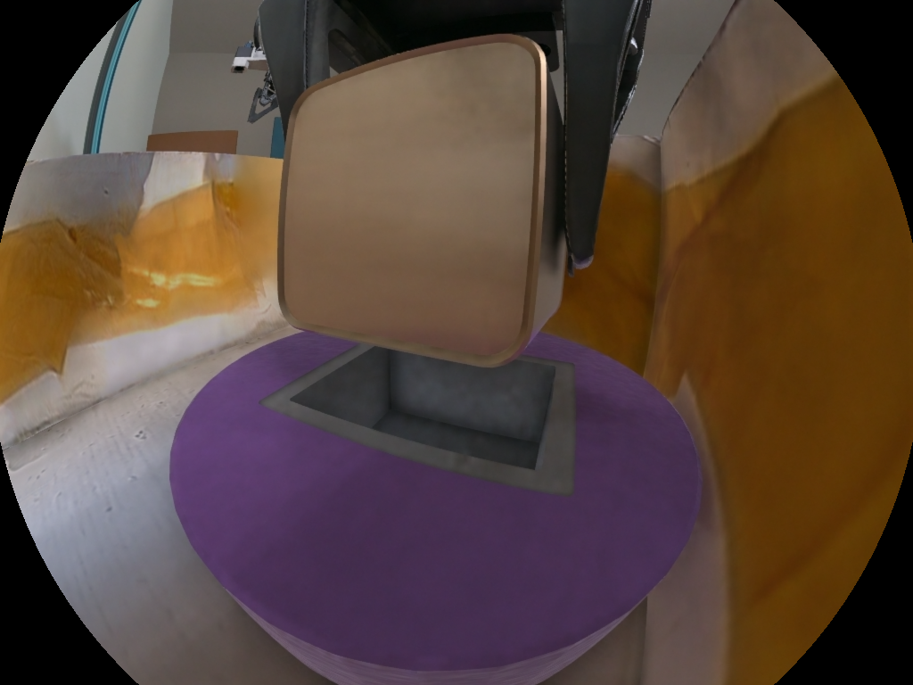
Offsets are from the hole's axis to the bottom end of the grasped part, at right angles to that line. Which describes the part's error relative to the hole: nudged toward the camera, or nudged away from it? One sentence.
It's nudged away from the camera.
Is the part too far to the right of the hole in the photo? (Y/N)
N
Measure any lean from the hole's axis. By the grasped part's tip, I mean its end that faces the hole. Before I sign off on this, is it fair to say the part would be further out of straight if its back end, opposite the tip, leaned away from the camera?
Yes
